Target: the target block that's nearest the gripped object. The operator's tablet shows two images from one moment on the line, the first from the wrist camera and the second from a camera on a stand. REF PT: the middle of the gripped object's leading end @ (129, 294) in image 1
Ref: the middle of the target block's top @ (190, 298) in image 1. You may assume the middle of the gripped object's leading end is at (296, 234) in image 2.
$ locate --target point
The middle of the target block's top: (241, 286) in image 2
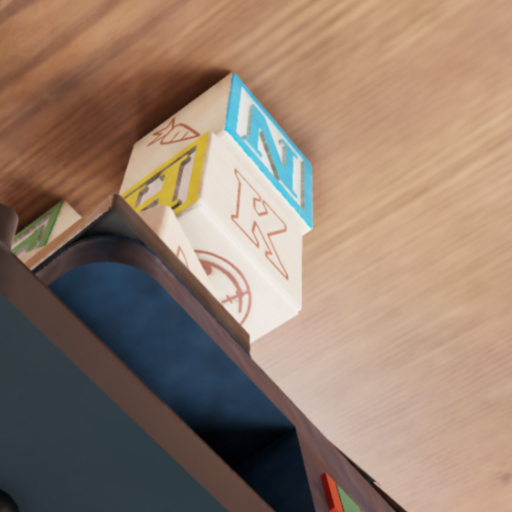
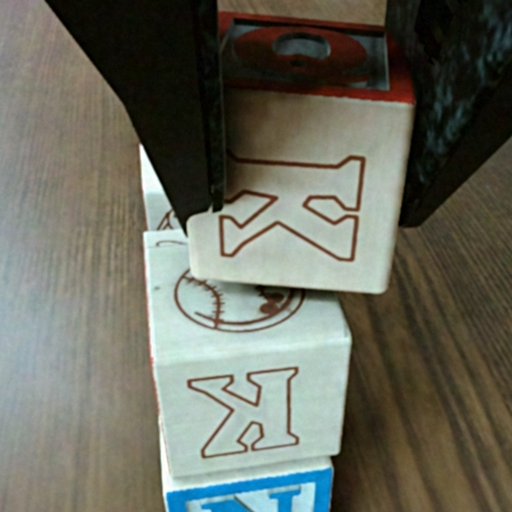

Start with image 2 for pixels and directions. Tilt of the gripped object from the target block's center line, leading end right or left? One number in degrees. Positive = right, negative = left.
-0.6
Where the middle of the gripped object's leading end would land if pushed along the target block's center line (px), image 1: (134, 276)
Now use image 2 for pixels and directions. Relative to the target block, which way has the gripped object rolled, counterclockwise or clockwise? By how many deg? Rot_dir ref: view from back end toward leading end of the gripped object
Clockwise, 15.4 deg
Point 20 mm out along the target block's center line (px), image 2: (237, 176)
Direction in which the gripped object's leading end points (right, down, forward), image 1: [0.07, -0.54, 0.84]
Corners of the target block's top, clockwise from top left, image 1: (76, 284), (198, 199), (303, 313), (183, 386)
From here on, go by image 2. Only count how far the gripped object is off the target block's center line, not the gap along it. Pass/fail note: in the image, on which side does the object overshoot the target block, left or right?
Right
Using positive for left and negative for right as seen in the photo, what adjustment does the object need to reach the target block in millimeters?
+9.0 mm
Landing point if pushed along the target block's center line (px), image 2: (295, 263)
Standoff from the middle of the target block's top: 5.8 mm
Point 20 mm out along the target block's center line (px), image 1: (179, 366)
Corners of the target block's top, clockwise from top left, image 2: (142, 243), (313, 230), (354, 336), (149, 359)
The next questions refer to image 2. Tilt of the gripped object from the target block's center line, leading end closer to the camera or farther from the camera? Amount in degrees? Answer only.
Closer, 0.6 deg
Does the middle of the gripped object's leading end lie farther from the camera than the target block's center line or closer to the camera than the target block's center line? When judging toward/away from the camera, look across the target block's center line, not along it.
Farther
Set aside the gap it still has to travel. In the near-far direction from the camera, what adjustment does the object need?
Move it nearer the camera.
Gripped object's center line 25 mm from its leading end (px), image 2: (303, 84)
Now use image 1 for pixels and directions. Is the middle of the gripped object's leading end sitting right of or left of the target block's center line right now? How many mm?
Left, 10.9 mm
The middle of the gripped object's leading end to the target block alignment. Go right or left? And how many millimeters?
Right, 10.9 mm
